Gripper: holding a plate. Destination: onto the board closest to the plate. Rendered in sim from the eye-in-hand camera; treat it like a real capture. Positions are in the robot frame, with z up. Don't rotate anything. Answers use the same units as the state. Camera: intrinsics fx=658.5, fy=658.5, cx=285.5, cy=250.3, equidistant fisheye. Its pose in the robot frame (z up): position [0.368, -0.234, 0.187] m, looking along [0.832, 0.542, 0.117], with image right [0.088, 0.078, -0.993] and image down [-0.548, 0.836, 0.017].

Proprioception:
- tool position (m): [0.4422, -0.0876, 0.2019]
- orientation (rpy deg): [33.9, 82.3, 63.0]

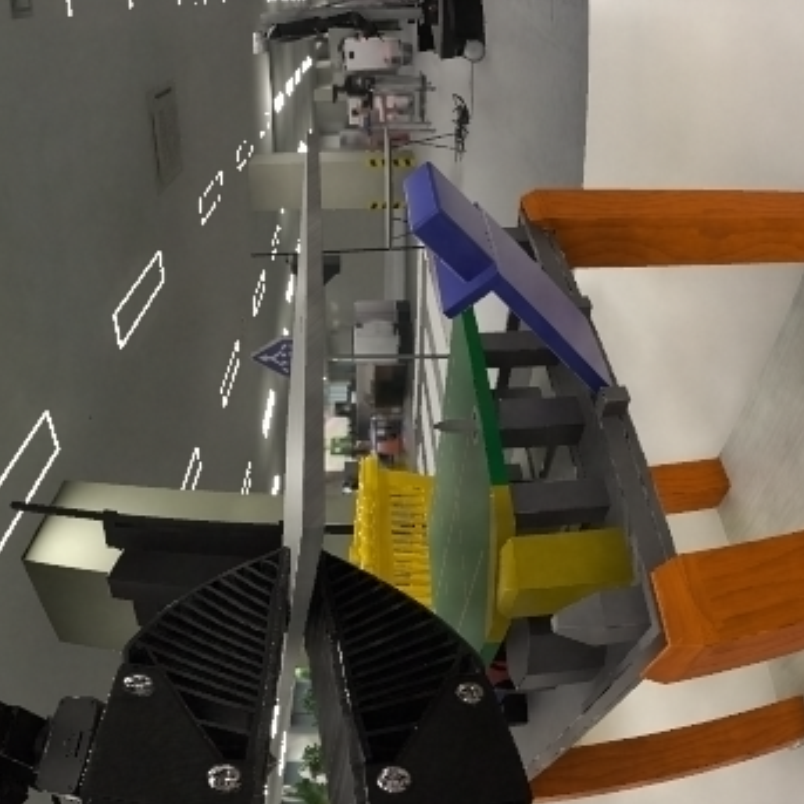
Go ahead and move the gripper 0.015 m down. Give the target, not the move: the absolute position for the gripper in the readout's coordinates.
[0.4422, -0.0876, 0.1869]
